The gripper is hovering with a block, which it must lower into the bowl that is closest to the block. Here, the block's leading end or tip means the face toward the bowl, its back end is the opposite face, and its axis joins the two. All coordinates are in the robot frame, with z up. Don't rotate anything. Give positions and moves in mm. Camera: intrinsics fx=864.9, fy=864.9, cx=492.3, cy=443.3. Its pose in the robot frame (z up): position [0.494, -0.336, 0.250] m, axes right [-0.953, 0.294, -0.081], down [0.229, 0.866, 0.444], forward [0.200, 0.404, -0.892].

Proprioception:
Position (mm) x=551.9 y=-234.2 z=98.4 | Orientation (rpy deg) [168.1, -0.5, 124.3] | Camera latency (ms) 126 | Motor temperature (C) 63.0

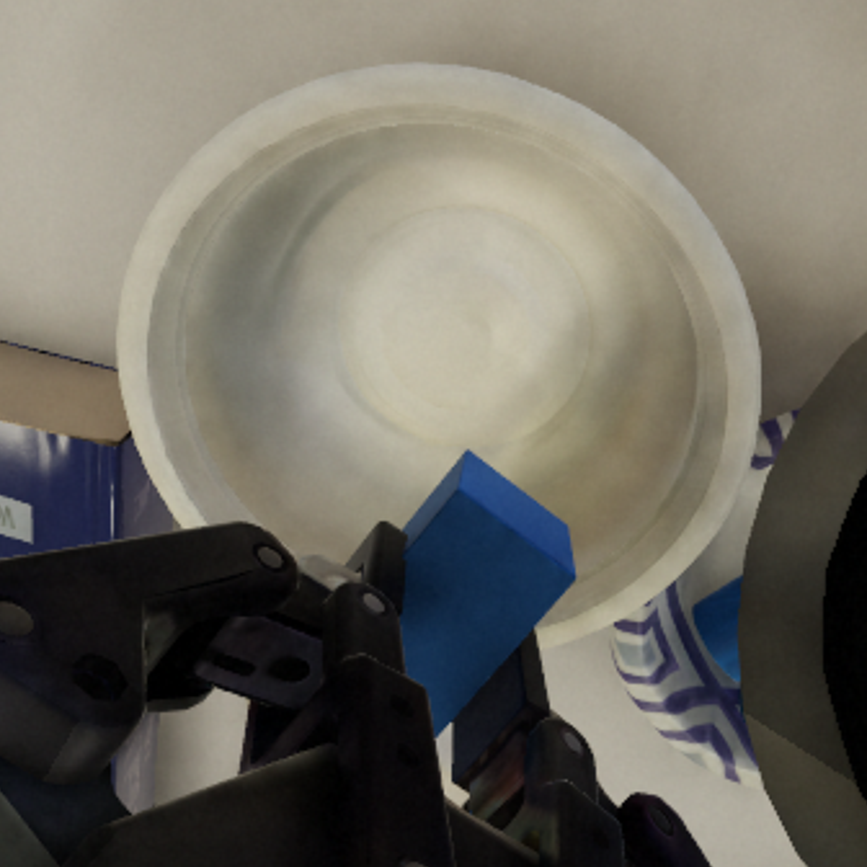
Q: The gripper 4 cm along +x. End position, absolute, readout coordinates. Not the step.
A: x=591.9 y=-234.2 z=98.4

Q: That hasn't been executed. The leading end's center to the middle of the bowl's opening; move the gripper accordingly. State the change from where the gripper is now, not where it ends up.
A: x=-5.0 y=-32.0 z=-25.5
